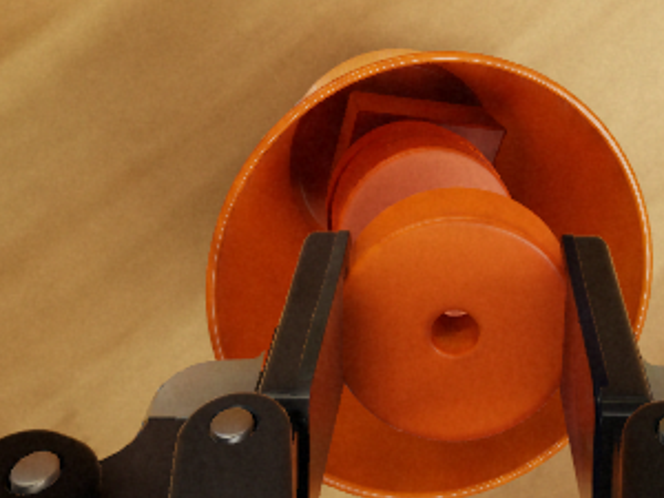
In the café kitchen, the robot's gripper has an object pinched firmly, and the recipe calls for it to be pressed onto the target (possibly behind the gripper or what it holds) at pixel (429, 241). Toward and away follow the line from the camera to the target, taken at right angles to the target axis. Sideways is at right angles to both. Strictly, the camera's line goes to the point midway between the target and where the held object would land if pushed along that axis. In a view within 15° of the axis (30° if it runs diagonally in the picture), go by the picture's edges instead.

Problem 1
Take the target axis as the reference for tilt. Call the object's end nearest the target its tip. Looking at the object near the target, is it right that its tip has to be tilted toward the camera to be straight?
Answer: No
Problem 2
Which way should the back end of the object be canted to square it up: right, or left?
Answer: It should be canted right.
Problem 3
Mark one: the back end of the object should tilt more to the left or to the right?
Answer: right
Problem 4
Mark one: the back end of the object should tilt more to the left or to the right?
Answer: right
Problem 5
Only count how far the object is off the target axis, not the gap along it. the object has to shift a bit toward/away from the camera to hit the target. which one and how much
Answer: away, 3.6 mm
